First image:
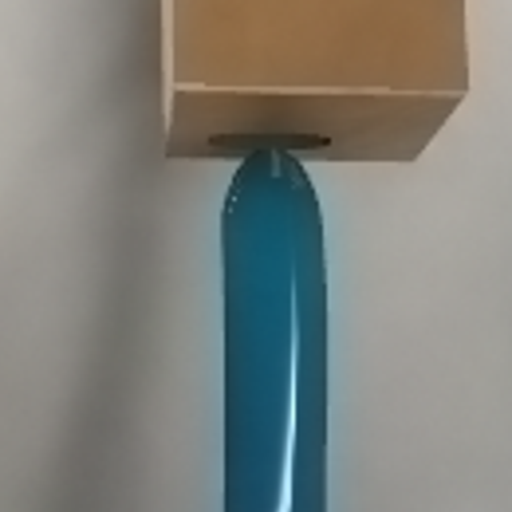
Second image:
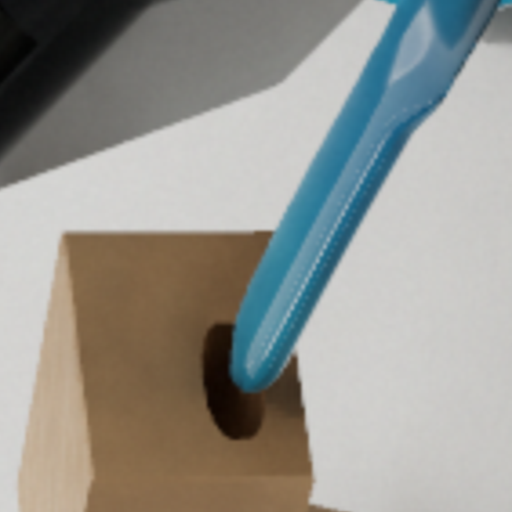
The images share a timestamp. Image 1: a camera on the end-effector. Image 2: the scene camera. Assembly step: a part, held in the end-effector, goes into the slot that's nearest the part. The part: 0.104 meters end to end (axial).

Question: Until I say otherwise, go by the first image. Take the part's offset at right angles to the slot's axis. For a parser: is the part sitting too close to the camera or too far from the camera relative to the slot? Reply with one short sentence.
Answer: It is too far from the camera.

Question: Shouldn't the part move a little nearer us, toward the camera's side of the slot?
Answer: Yes

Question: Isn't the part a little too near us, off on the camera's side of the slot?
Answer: No

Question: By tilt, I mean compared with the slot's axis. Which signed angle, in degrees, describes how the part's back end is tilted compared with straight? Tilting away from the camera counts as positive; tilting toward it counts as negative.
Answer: +11°

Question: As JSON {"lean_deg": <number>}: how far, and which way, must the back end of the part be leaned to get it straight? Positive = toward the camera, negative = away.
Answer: {"lean_deg": 11}

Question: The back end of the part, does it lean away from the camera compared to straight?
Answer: Yes
